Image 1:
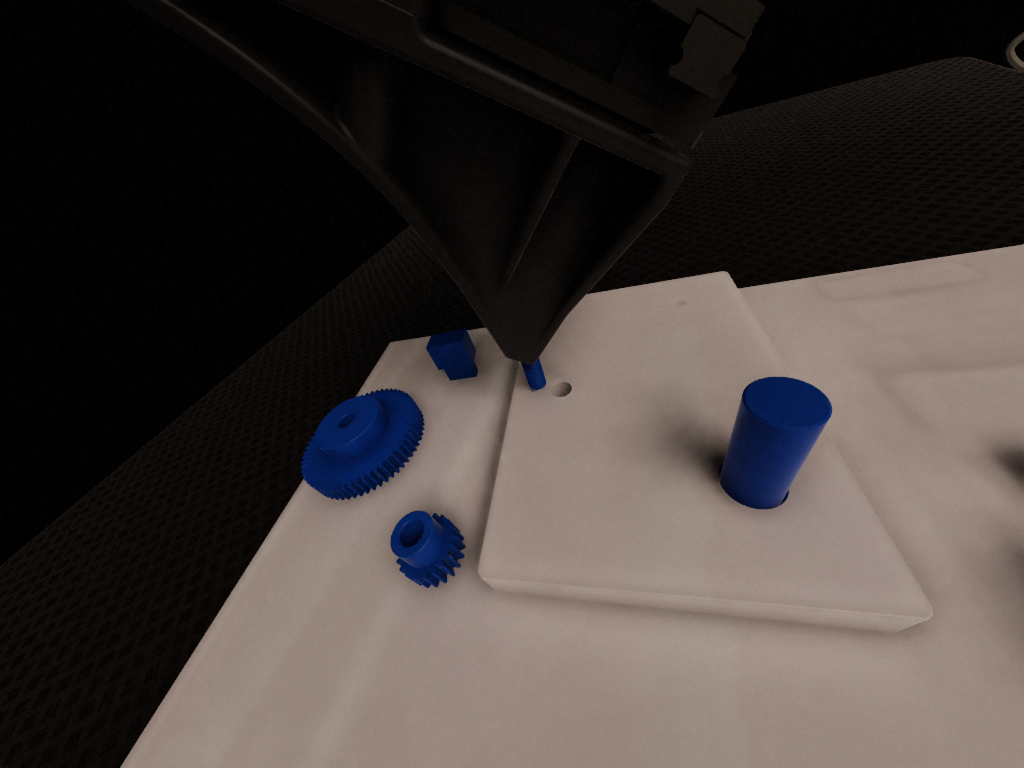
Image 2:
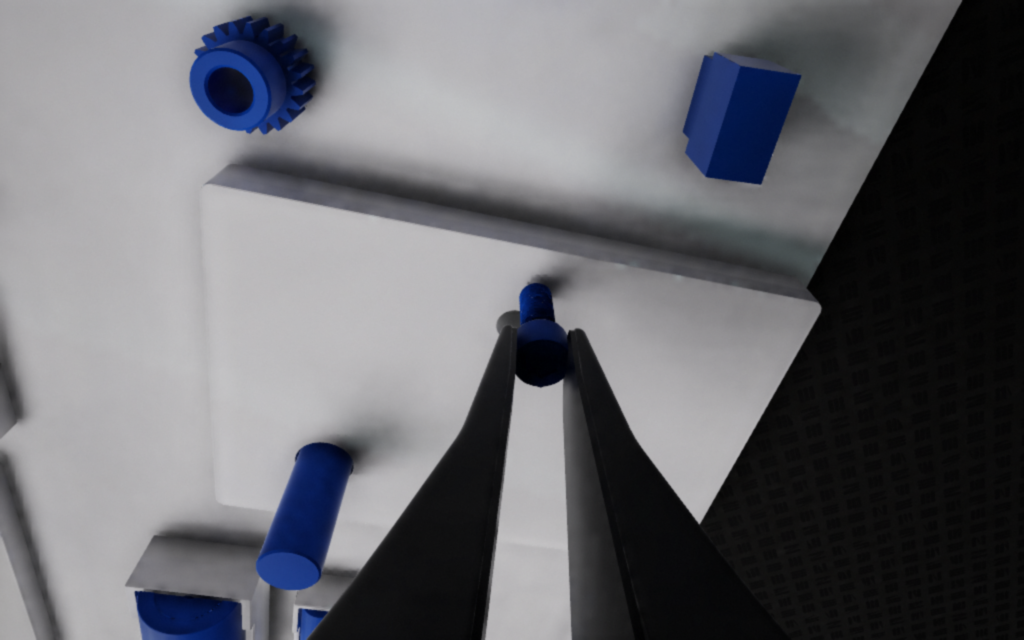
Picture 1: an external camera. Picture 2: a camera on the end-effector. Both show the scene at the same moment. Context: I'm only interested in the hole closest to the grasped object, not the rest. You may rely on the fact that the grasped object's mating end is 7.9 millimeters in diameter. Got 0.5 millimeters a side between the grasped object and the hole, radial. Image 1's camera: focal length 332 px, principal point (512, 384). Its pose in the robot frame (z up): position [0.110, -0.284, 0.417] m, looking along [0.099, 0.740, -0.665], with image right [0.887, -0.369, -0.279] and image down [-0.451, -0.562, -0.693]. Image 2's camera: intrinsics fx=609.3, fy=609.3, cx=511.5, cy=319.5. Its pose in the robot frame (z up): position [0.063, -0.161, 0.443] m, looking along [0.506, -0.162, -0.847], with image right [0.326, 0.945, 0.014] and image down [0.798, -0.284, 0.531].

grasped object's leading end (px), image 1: (537, 384)
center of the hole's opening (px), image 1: (561, 389)
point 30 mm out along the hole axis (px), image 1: (547, 335)
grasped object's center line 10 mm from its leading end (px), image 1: (532, 367)
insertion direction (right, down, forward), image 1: [0.28, 0.69, 0.67]
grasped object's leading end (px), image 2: (535, 296)
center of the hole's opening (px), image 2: (514, 326)
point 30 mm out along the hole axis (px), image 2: (516, 402)
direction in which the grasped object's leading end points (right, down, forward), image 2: [-0.02, -0.54, 0.84]
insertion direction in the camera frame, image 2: [-0.01, -0.53, 0.85]
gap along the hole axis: 0.2 cm
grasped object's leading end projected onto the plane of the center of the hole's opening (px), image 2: (535, 292)
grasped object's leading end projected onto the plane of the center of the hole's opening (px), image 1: (538, 386)

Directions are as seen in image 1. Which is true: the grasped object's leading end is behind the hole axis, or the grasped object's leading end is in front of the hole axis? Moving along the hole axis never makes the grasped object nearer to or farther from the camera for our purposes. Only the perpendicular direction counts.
behind

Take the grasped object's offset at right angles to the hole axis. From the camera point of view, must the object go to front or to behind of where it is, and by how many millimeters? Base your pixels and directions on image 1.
To front, 6 mm

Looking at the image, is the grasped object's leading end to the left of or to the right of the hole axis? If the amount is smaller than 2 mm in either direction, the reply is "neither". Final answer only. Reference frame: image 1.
left

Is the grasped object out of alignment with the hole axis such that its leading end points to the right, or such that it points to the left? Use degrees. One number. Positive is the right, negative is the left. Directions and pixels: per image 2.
0
